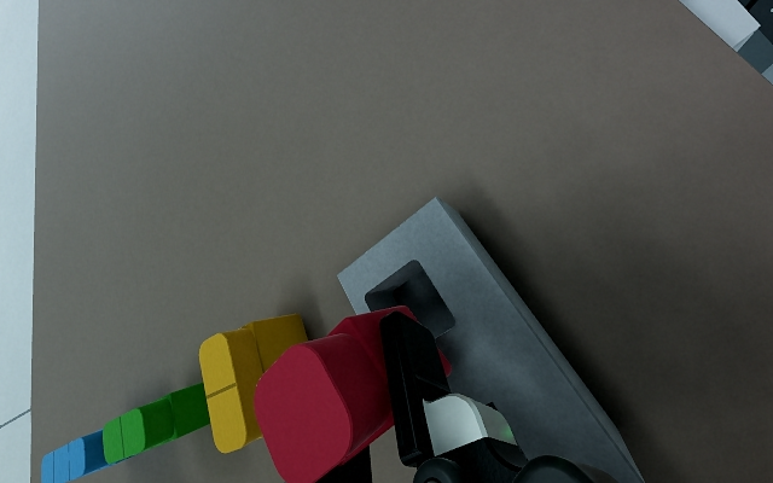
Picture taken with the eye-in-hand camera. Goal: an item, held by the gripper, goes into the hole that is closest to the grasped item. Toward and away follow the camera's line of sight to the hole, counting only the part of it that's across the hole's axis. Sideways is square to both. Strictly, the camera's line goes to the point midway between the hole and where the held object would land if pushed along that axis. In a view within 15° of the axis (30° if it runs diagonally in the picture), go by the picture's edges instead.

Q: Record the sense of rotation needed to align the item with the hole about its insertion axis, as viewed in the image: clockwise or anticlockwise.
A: clockwise
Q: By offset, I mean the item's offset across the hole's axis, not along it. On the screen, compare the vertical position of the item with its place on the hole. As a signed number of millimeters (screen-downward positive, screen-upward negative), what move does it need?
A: -16.9 mm
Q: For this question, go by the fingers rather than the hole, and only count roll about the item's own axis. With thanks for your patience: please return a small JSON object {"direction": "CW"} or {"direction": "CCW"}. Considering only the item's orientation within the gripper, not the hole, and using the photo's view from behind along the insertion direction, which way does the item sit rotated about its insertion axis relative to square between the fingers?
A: {"direction": "CCW"}
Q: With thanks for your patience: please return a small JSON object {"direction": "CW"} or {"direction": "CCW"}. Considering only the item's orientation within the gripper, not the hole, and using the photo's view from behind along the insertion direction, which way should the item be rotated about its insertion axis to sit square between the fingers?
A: {"direction": "CW"}
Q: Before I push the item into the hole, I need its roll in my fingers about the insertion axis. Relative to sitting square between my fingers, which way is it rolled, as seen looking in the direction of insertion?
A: Counterclockwise
